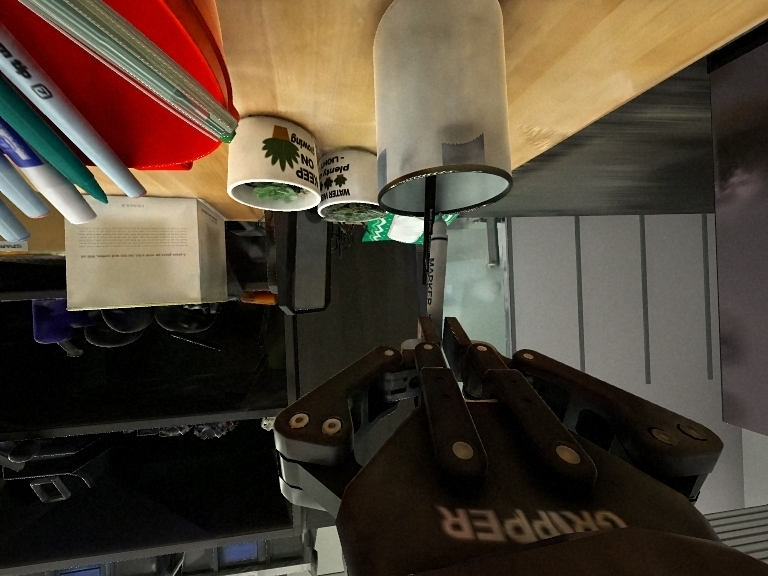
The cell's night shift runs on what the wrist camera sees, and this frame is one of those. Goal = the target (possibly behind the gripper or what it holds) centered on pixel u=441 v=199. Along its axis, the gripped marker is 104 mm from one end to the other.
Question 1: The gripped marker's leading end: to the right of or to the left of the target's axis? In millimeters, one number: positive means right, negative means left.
-1
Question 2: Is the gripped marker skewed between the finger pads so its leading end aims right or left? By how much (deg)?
1° right
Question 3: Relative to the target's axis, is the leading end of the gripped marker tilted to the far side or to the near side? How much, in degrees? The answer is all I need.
2° to the far side
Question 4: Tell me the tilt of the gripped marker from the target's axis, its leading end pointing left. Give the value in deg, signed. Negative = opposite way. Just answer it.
-5
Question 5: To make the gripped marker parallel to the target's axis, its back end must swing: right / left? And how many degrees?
5° right
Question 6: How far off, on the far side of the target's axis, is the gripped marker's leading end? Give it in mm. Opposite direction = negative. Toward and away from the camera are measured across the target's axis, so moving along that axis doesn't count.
17
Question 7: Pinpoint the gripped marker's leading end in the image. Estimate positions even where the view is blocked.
(440, 212)
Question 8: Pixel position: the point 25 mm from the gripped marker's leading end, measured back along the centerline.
(438, 251)
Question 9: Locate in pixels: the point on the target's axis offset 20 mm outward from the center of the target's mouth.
(443, 233)
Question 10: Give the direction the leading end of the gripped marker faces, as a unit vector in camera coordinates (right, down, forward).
[0.05, -1.00, 0.02]
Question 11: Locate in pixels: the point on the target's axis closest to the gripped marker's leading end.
(442, 204)
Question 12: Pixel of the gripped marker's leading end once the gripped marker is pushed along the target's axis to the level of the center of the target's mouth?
(440, 208)
